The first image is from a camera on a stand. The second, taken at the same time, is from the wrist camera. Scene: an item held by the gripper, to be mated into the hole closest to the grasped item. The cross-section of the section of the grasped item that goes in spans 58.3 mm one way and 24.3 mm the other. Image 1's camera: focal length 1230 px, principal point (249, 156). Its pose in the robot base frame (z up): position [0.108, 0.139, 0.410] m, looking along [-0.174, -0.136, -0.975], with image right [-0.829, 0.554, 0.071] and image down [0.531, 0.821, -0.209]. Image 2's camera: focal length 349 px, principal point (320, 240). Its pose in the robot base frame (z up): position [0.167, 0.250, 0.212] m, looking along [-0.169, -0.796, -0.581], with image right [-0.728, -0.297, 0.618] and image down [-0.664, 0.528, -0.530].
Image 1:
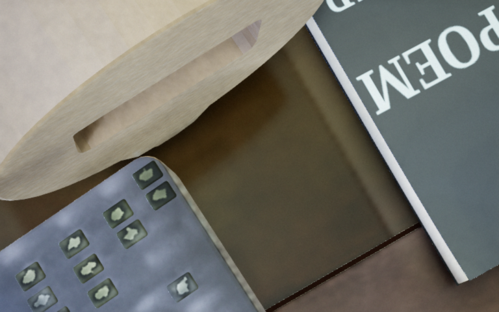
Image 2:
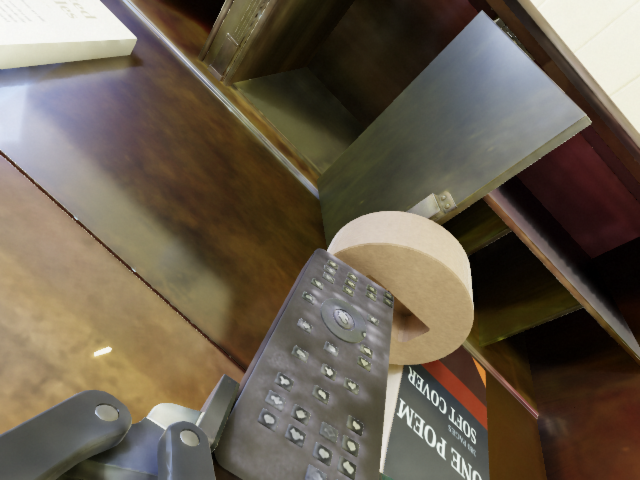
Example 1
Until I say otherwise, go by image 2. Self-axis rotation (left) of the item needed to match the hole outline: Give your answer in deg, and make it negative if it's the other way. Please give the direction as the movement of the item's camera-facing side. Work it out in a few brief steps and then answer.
Across its leading end, its midline runs from (312, 258) to (382, 304)
Matched to the hole, that would run from (317, 253) to (377, 308)
So it's rolled about 11° left
Final answer: -11
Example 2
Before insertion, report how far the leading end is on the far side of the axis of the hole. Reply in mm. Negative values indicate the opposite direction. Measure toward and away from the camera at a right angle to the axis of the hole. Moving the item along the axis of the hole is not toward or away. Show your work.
Image 2: leading end at (347, 281), hole at (386, 310)
Image 1: leading end at (72, 215), hole at (168, 88)
Let g be the gap along the axis, d the offset away from image 2's camera, and s the offset to the right in image 2
s ≈ -30.2 mm
In image 2 it looks -12.1 mm out along the axis: 0.7 g + 0.72 d + 0.06 s = -12.1
In image 1 it looks 14.1 mm out along the axis: 0.98 g + 0.2 d - 0.09 s = 14.1
Solving: g = 18.1 mm, d = -31.9 mm
Final answer: -31.9
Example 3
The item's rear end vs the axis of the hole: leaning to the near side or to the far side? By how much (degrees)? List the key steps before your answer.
Leading end at (347, 281)
50 mm back along its center line: (331, 334)
If it were straight, that would be at (325, 340)
The difference has a component of 7.5 px to the near side
At about 1.26 px/mm, that's 7.5 / 1.26 = 6.0 mm
Its rear end leans asin(6.0 / 50) = 7° that way, so its leading end points to the far side
Final answer: 7 degrees to the near side
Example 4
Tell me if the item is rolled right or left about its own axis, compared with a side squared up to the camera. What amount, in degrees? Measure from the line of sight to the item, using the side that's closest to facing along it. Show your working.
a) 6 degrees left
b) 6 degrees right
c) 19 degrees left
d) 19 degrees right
Across its leading end, its midline runs from (312, 258) to (382, 304)
Square to the camera, that would run from (307, 269) to (388, 294)
So it's rolled about 19° right
Final answer: d
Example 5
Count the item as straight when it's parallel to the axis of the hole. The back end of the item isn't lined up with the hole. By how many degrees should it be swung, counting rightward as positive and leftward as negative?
-3°
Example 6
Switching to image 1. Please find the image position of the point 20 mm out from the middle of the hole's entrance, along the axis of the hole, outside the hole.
(207, 145)
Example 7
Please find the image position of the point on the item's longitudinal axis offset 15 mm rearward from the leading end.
(100, 260)
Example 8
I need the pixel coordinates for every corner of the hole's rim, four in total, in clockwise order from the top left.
(72, 134), (262, 17), (255, 47), (79, 156)
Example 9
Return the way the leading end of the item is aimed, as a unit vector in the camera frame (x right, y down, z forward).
[-0.54, -0.80, 0.26]
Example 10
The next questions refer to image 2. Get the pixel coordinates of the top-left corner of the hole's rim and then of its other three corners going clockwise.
(342, 291), (369, 273), (431, 330), (401, 344)
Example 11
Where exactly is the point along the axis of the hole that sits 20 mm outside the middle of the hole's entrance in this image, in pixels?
(382, 331)
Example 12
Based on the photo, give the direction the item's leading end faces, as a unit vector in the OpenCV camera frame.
[0.23, -0.44, 0.87]
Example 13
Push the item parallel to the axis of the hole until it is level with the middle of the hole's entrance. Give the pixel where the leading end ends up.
(353, 265)
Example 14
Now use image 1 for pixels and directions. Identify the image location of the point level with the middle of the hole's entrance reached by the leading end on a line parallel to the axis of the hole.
(37, 160)
